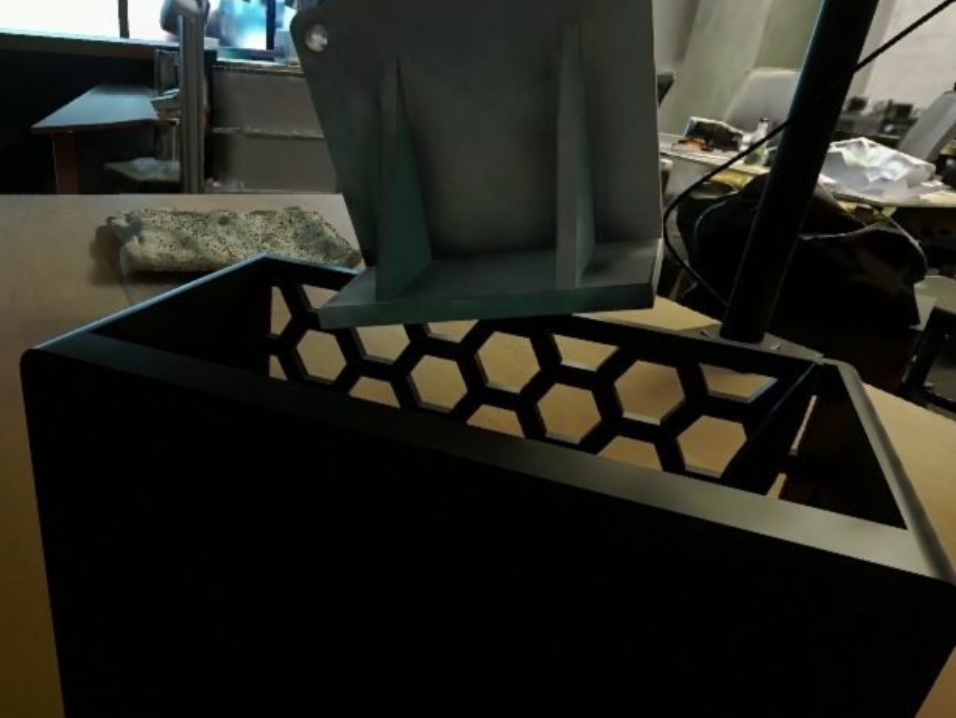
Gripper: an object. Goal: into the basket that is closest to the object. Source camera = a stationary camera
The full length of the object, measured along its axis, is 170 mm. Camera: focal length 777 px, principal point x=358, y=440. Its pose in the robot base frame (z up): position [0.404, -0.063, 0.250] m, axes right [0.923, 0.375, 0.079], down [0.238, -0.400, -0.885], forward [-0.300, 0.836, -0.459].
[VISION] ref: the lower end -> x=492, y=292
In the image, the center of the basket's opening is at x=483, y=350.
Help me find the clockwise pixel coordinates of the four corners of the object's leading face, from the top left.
x=321, y=330, x=377, y=279, x=664, y=253, x=654, y=310

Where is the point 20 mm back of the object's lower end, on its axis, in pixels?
x=478, y=175

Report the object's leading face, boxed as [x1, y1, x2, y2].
[321, 253, 664, 330]

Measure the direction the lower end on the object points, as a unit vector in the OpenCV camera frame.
[0.20, 0.87, 0.44]

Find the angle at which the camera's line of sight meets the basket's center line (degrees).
70

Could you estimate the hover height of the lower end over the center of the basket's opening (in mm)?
10.5

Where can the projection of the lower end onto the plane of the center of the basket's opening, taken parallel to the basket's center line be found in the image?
x=483, y=348

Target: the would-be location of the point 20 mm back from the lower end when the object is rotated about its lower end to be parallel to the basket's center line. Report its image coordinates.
x=512, y=173

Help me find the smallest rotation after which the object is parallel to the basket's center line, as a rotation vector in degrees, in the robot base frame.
[-5, 15, 0]

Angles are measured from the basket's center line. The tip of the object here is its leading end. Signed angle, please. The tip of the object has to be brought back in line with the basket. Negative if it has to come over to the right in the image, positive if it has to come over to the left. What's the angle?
16°

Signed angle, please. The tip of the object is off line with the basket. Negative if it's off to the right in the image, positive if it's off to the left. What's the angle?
-16°

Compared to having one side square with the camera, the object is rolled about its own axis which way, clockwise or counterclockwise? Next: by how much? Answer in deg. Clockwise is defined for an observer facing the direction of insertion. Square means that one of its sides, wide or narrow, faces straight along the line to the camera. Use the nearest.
15 degrees clockwise

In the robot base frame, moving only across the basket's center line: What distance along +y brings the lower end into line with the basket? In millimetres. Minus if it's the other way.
-0.9

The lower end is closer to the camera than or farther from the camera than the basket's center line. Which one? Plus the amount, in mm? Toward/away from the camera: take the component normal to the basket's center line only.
0.9 mm farther

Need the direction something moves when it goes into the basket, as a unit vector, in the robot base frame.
[0.00, 0.00, -1.00]

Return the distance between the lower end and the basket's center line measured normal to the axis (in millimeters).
0.9
